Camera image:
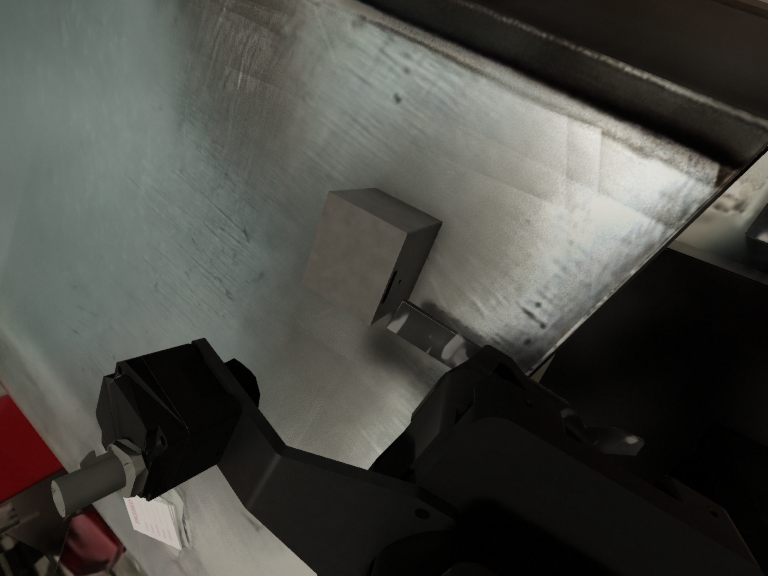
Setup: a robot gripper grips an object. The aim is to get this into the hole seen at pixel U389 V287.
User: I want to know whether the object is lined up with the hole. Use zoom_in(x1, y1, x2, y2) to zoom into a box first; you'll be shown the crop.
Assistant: zoom_in(360, 230, 490, 360)
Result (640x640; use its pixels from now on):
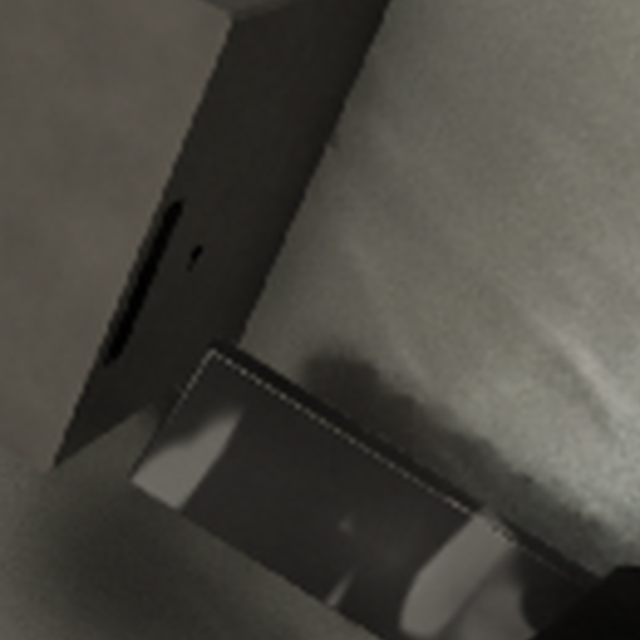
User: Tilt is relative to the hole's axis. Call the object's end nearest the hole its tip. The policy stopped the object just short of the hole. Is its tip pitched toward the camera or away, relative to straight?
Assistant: Its tip is pitched toward the camera.
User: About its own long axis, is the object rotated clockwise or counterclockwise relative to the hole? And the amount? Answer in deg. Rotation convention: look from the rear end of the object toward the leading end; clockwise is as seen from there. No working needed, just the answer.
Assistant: 0°
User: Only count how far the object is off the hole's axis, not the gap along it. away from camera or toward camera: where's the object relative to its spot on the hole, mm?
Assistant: away from camera, 4.1 mm
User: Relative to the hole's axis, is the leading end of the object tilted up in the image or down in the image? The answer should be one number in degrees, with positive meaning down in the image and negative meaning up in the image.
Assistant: -1
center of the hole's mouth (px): [143, 283]
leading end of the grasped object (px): [170, 407]
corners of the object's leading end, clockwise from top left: [218, 330], [209, 344], [123, 481], [132, 466]
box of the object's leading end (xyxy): [123, 330, 218, 481]
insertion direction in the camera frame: [-0.82, -0.49, 0.30]
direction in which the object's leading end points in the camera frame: [-0.85, -0.53, 0.05]
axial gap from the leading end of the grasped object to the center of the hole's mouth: 7.6 mm
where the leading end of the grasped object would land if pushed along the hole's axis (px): [106, 368]
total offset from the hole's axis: 9.8 mm
